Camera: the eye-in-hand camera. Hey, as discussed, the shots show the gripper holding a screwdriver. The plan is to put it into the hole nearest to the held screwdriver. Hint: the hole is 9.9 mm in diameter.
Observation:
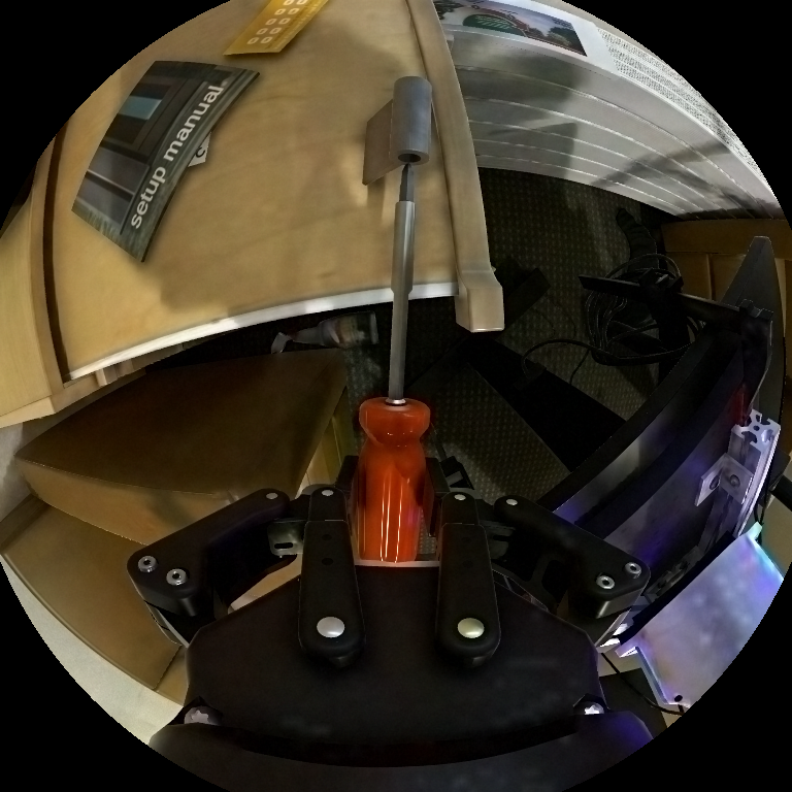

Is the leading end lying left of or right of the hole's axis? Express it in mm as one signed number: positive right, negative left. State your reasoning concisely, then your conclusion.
Leading end at (408, 164), hole at (409, 158)
Gap along the axis ≈ 1.8 mm
Pushed straight in, it lands at (408, 160)
Its miss has a component of 1.0 px left
Scale that way ≈ 2.33 px/mm
Offset = 1.0 / 2.33 = 0.4 mm
Final answer: -0.4

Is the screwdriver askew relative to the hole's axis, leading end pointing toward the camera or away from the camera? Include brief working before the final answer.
If it were straight, the screwdriver would be seen about 66° from end-on
It's seen about 57° from end-on
Its back end leans 66 - 57 = 9° toward the camera, so its leading end points away from the camera
Final answer: away

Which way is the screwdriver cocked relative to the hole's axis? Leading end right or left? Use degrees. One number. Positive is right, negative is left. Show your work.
Leading end at (408, 164)
50 mm back along its center line: (402, 267)
If it were straight, that would be at (403, 270)
The difference has a component of 0.8 px left
At about 2.42 px/mm, that's 0.8 / 2.42 = 0.3 mm
Its back end leans asin(0.3 / 50) = 0° that way
Final answer: 0

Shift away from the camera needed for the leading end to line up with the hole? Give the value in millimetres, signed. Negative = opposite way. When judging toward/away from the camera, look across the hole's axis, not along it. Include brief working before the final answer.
Leading end at (408, 164), hole at (409, 158)
Gap along the axis ≈ 1.8 mm
Pushed straight in, it lands at (408, 160)
Its miss has a component of 2.8 px away from the camera
Scale that way ≈ 0.9 px/mm
Offset = 2.8 / 0.9 = 3.1 mm
Final answer: -3.1
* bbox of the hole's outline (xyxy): [397, 153, 421, 162]
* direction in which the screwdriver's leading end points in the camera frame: [0.05, -0.98, -0.21]
